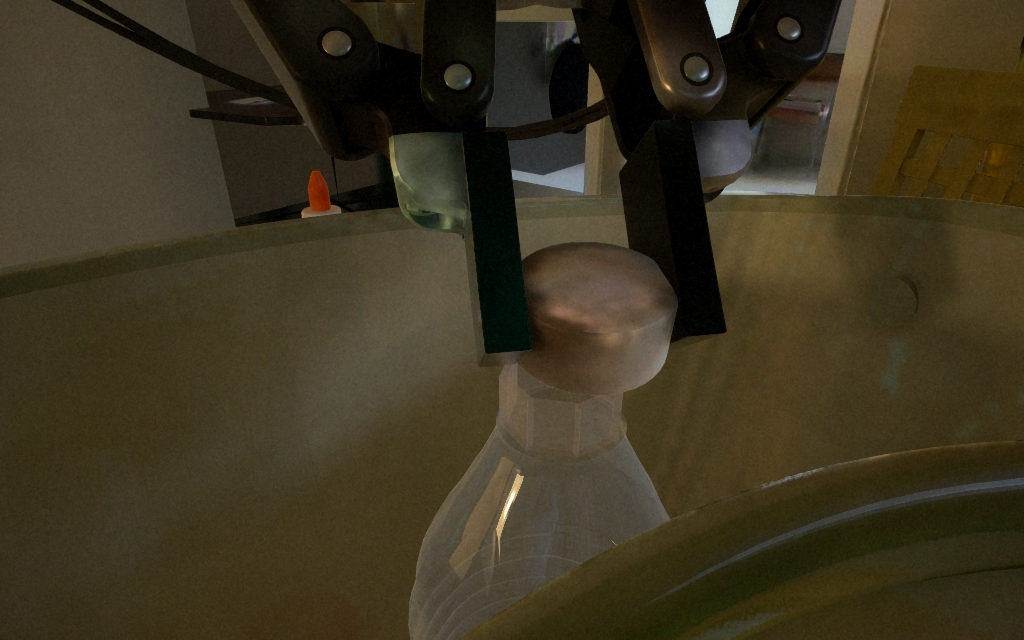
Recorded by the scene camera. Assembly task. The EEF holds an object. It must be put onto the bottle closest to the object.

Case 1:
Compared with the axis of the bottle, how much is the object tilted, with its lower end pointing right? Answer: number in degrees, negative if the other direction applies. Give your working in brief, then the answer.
Lower end at x=586, y=344
10 mm back along its center line: x=590, y=299
If it were straight, that would be at x=589, y=294
The difference has a component of 1.6 px right
At about 5.86 px/mm, that's 1.6 / 5.86 = 0.3 mm
Its top leans asin(0.3 / 10) = 2° that way, so its lower end points left
Answer: -2
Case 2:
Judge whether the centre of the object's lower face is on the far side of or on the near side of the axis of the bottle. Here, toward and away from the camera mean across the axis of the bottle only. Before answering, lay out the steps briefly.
Lower end at x=586, y=344, bottle at x=563, y=371
Gap along the axis ≈ 3.6 mm
Pushed straight on, it lands at x=585, y=362
Its miss has a component of 10.6 px to the far side
Scale that way ≈ 2.86 px/mm
Offset = 10.6 / 2.86 = 3.7 mm
Answer: Far side
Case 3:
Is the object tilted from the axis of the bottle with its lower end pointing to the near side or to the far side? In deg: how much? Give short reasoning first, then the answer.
If it were straight, the object would be seen about 61° from end-on
It's seen about 51° from end-on
Its top leans 61 - 51 = 10° to the near side, so its lower end points to the far side
Answer: Far side, 10°
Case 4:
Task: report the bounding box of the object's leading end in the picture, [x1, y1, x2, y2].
[507, 299, 666, 399]
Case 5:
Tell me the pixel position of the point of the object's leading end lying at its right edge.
x=666, y=350
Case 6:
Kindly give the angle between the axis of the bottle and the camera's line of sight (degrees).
58°
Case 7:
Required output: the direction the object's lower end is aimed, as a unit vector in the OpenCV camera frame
[0.00, 0.80, 0.60]
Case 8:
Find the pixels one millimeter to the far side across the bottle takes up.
2.9
